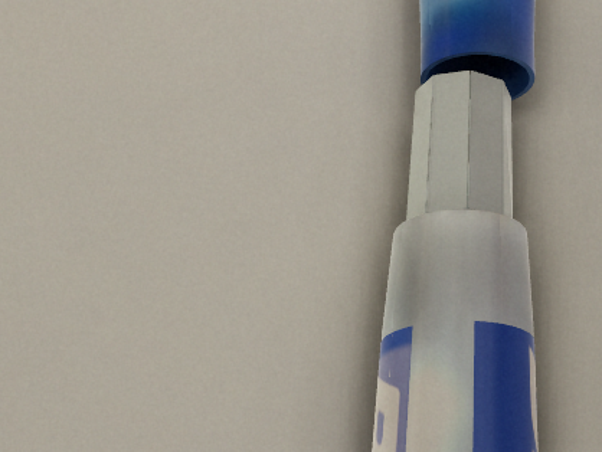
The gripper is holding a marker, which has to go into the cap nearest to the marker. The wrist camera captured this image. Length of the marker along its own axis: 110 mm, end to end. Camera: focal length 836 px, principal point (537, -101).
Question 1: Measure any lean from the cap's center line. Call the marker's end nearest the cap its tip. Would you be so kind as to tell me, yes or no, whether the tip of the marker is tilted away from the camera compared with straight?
Yes

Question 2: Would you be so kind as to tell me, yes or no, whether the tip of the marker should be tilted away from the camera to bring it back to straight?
No

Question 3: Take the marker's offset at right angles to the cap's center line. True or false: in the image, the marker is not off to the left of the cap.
False
